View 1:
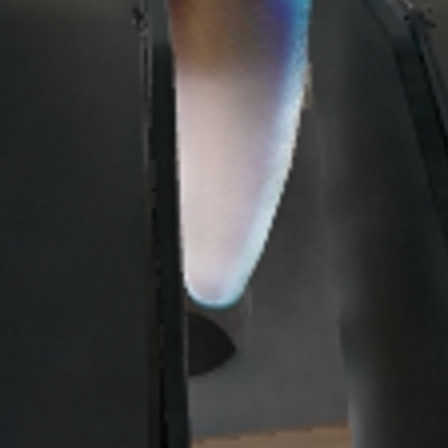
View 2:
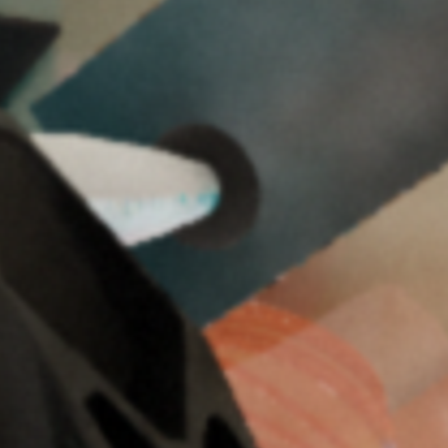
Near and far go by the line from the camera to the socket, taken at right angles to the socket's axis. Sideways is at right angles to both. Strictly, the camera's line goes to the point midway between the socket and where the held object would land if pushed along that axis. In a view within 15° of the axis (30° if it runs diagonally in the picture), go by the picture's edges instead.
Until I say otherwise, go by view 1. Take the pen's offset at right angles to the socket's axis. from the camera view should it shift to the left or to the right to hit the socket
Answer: to the left
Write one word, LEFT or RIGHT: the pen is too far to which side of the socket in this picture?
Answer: RIGHT
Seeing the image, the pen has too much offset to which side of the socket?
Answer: The right
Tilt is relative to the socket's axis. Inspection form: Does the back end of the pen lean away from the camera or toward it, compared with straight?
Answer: The back end leans 13° away from the camera.
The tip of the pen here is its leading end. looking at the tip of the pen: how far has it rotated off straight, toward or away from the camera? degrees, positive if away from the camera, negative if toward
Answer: -13°
